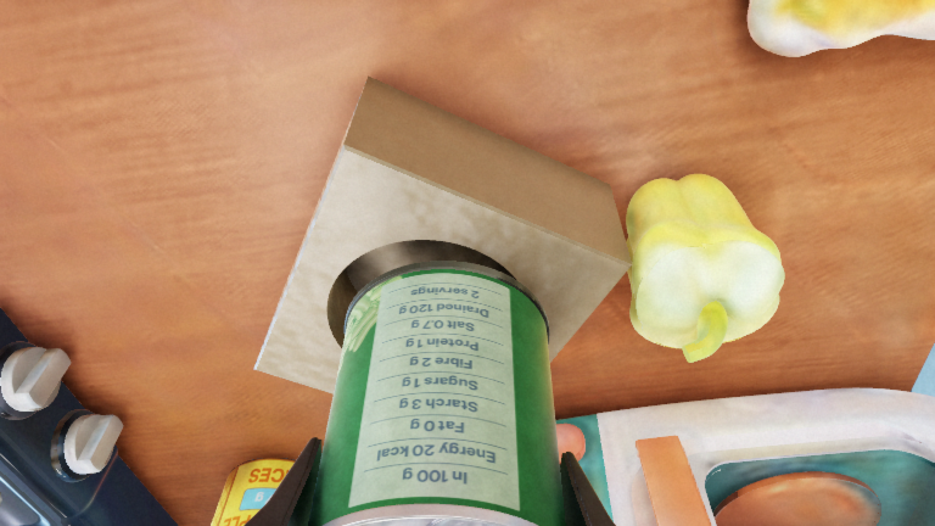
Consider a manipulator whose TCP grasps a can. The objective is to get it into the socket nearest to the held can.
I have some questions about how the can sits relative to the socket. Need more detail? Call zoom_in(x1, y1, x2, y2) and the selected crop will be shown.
zoom_in(220, 46, 700, 526)
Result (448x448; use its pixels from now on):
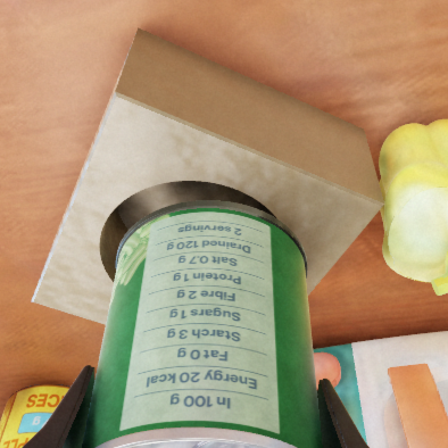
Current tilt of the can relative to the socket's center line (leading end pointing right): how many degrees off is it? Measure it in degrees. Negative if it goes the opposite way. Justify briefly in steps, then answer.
Leading end at x=211, y=268
50 mm back along its center line: x=205, y=395
If it were straight, that would be at x=203, y=387
The difference has a component of 3.1 px right
At about 3.33 px/mm, that's 3.1 / 3.33 = 0.9 mm
Its back end leans asin(0.9 / 50) = 1° that way, so its leading end points left
Final answer: -1
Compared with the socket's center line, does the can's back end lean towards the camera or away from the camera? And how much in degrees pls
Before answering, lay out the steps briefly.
Leading end at x=211, y=268
50 mm back along its center line: x=205, y=395
If it were straight, that would be at x=203, y=387
The difference has a component of 7.8 px away from the camera
At about 1.94 px/mm, that's 7.8 / 1.94 = 4.0 mm
Its back end leans asin(4.0 / 50) = 5° that way, so its leading end points towards the camera
Final answer: Away, 5°
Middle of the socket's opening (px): x=194, y=256
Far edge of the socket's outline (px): x=190, y=319
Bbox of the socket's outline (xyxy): [99, 181, 290, 319]
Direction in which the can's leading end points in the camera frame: [0.01, -0.69, 0.72]
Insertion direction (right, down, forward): [0.03, -0.63, 0.78]
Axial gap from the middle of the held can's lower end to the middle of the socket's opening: 5.3 mm
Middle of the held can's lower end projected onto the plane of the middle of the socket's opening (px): x=212, y=258
